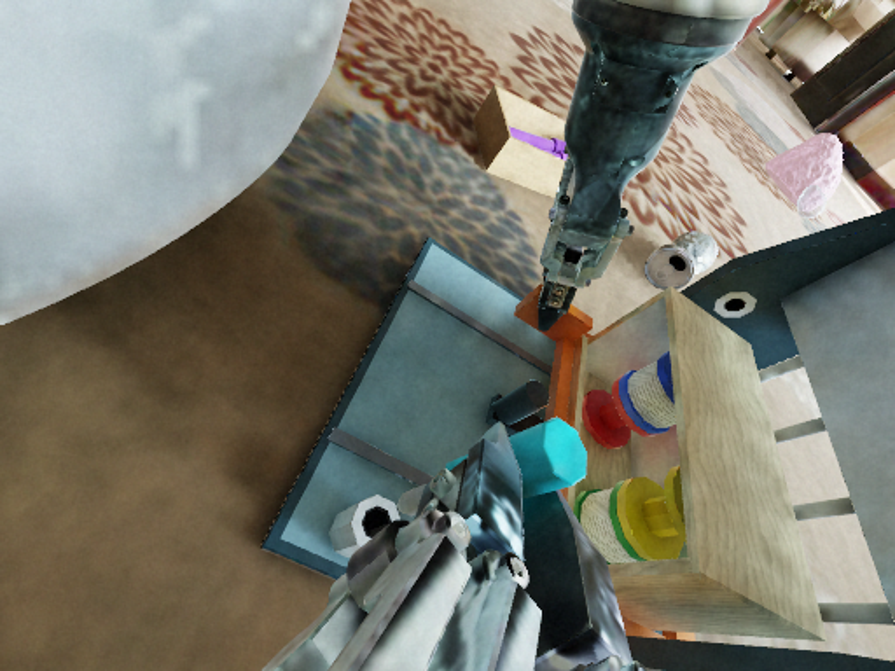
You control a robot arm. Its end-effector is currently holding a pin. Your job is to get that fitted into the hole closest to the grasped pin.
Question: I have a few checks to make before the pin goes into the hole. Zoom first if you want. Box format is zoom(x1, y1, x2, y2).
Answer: zoom(280, 440, 460, 620)
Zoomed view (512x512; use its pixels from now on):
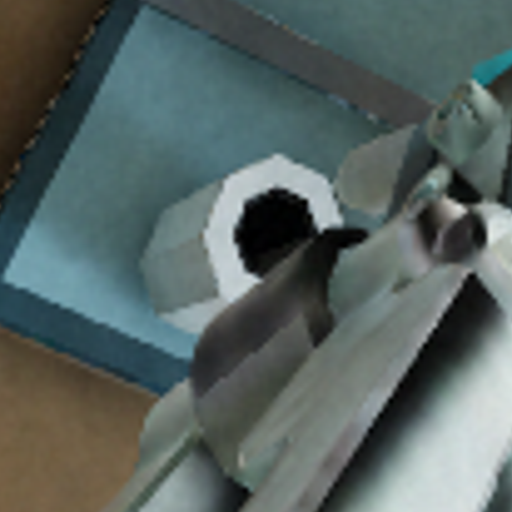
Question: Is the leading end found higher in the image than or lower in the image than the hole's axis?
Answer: higher
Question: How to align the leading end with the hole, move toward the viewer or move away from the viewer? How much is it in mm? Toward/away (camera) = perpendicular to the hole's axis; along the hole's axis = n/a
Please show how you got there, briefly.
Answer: Leading end at x=350, y=185, hole at x=276, y=234
Gap along the axis ≈ 24.2 mm
Pushed straight in, it lands at x=289, y=211
Its miss has a component of 19.1 px away from the viewer
Scale that way ≈ 6.23 px/mm
Offset = 19.1 / 6.23 = 3.1 mm
Final answer: 3.1 mm toward
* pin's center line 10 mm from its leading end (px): x=386, y=173
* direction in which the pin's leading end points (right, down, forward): [-0.57, 0.45, 0.68]
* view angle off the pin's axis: 31°
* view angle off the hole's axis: 21°
